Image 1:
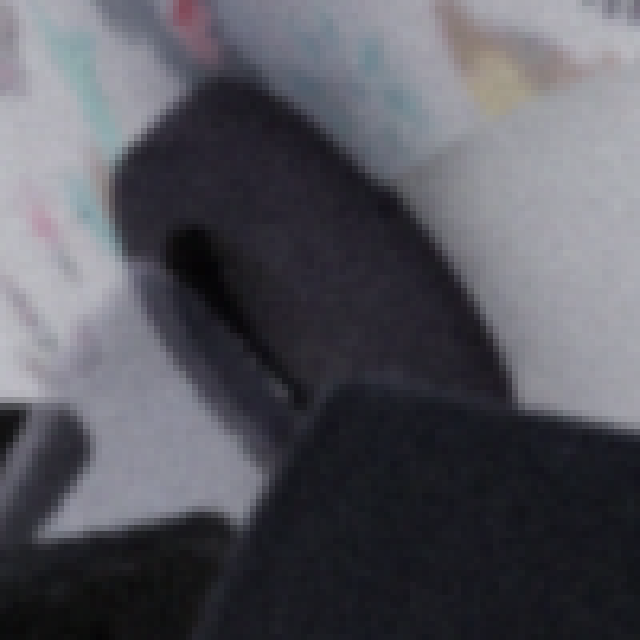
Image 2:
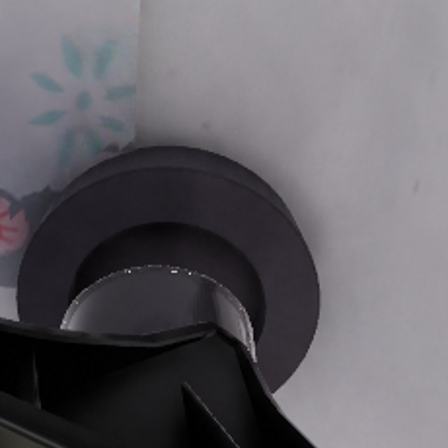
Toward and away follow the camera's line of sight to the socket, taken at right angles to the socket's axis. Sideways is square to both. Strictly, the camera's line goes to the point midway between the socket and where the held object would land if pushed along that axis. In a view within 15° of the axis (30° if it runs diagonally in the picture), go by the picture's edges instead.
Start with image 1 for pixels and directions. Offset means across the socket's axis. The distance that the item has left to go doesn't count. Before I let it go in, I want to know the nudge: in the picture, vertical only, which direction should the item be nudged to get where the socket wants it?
Down
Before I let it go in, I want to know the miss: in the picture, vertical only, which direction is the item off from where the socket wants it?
Up
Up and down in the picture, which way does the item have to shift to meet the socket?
Down
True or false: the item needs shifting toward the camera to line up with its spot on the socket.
True
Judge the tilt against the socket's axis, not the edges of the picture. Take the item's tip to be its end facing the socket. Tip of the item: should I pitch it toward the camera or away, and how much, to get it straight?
Away, 7.3°
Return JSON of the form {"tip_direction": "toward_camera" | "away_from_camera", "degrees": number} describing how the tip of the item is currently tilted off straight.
{"tip_direction": "toward_camera", "degrees": 7.3}
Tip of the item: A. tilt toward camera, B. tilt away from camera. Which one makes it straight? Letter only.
B
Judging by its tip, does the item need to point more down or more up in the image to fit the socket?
down
